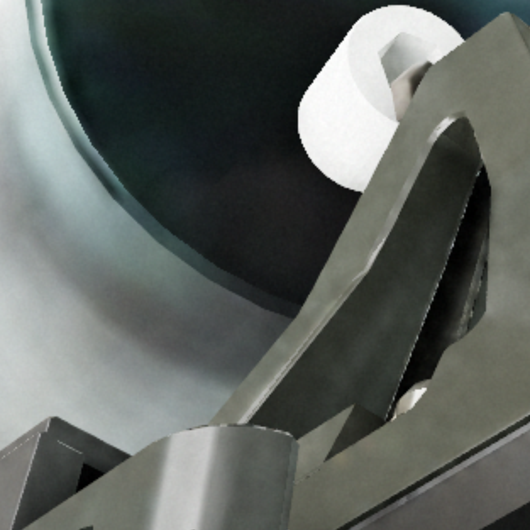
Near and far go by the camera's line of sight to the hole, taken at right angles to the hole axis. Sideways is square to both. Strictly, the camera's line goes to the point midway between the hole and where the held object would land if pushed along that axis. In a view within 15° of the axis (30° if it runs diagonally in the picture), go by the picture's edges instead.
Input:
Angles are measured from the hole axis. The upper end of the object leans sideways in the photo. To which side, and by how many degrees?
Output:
Right, 19°
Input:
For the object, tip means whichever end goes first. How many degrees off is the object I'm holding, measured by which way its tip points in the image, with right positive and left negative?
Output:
-19°
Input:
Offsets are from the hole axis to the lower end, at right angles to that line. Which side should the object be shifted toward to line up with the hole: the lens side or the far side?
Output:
the far side
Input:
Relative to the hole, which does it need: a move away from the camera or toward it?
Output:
away
